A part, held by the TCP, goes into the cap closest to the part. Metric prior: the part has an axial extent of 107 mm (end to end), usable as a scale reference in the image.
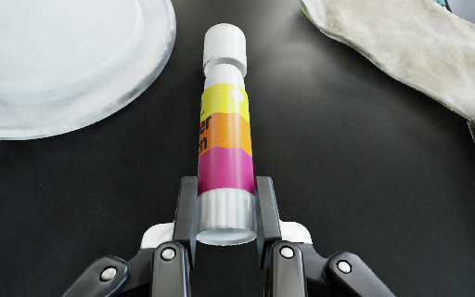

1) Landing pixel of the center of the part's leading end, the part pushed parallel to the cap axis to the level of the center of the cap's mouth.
(224, 69)
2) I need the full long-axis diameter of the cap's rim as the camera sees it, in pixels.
41 px
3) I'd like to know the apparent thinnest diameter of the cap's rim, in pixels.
27 px
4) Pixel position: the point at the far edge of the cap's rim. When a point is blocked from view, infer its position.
(224, 84)
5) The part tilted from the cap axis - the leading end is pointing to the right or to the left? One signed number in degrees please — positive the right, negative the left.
-1
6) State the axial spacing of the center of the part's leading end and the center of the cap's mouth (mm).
7 mm
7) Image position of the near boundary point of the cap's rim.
(224, 57)
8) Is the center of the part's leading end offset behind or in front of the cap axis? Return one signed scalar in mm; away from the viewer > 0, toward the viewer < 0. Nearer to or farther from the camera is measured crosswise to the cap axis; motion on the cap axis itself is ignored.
-2
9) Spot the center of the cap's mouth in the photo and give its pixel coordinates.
(224, 71)
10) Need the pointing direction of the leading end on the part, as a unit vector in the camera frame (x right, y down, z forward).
[-0.03, -0.84, 0.55]
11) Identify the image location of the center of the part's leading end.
(224, 77)
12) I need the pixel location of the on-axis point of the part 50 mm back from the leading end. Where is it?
(225, 137)
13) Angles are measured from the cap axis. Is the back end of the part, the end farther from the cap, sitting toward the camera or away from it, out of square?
Toward the camera
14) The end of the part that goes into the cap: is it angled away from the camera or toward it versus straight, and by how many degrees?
Away from the camera, 9°
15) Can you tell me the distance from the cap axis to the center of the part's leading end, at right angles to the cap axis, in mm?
2 mm
